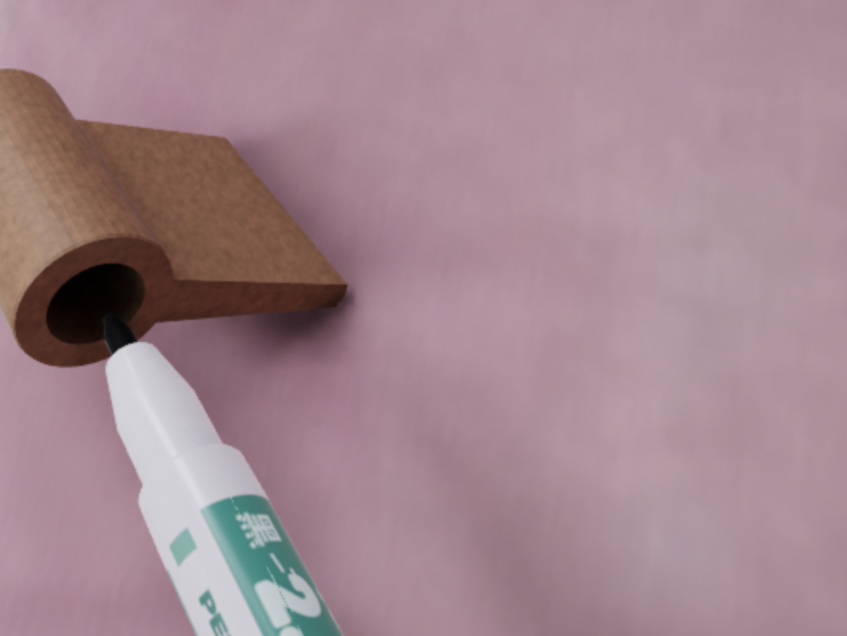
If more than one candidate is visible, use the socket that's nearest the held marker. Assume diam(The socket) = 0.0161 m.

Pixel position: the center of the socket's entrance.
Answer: (96, 304)

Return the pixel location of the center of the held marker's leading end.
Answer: (109, 317)

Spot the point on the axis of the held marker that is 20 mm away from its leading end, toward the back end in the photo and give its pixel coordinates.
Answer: (159, 417)

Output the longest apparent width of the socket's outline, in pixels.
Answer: 107 px

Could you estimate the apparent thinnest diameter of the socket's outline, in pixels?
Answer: 70 px

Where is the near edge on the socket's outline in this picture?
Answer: (77, 273)

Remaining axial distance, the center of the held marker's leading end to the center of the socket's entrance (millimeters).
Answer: 2.3 mm

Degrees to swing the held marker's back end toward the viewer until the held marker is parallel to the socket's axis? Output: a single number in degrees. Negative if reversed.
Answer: 1.3

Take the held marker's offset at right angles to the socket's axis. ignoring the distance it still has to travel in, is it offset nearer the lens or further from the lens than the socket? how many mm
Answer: further from the lens, 1.4 mm

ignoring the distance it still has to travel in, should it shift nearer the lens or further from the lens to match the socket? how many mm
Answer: nearer the lens, 1.4 mm

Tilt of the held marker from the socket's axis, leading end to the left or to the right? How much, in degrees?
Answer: right, 3.0°

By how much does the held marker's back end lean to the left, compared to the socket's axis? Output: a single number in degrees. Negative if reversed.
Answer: 3.0
